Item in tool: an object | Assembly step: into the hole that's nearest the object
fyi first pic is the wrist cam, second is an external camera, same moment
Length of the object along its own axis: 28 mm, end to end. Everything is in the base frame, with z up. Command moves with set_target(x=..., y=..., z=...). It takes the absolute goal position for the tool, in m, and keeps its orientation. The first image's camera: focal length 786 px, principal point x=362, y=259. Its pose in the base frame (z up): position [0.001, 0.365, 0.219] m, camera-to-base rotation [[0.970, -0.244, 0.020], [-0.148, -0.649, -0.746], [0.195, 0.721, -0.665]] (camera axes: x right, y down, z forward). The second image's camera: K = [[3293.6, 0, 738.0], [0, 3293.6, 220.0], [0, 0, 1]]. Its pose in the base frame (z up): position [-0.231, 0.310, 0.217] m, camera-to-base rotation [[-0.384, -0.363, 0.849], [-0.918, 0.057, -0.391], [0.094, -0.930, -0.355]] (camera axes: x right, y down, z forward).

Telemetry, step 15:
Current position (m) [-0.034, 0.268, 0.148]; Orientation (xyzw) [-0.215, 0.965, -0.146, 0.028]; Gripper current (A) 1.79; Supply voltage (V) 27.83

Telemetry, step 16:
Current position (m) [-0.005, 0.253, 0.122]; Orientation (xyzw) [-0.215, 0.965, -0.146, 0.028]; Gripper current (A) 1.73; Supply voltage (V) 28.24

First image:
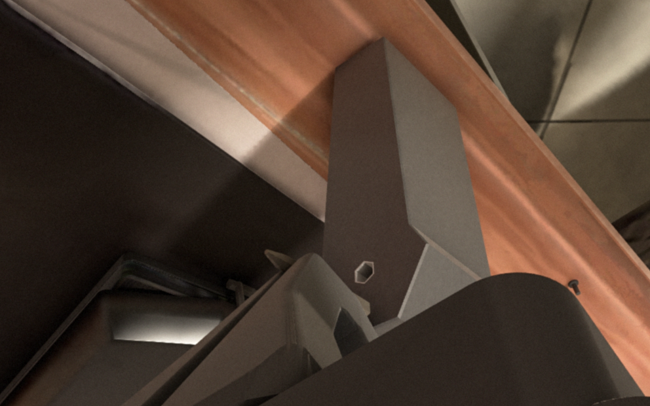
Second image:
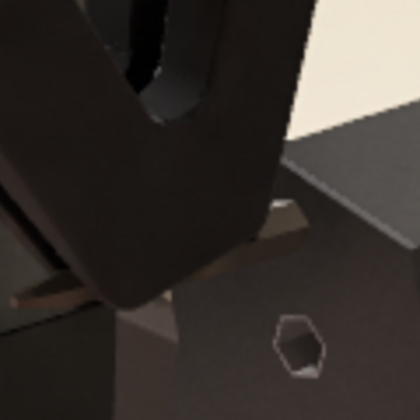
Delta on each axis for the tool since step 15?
[0.029, -0.015, -0.026]
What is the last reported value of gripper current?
1.73 A
